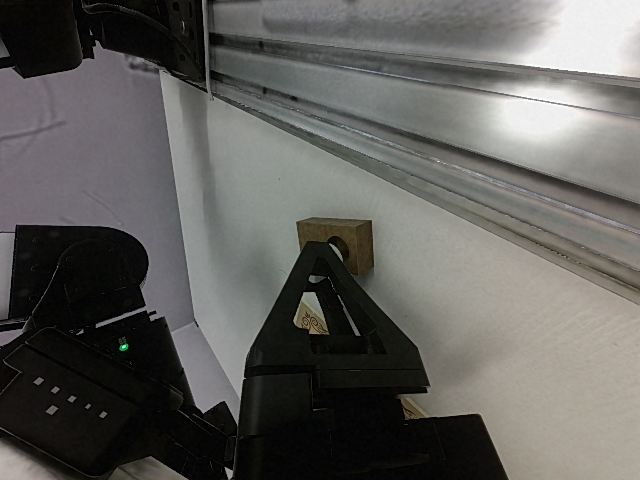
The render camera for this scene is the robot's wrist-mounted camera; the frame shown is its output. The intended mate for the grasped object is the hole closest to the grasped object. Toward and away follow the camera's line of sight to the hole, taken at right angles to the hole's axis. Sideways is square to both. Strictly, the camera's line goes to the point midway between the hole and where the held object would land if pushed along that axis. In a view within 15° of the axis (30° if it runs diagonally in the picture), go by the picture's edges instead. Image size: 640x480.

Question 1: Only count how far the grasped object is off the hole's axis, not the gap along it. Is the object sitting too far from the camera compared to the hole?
No
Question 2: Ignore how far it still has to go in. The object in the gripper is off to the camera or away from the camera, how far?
To the camera, 4.5 mm.
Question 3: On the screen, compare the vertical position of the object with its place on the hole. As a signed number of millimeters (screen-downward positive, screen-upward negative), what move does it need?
-3.0 mm
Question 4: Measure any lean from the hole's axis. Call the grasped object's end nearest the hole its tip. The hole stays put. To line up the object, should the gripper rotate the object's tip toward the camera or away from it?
Rotate the tip 7.4° away from the camera.
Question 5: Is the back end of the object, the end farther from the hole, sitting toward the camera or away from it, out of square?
Away from it
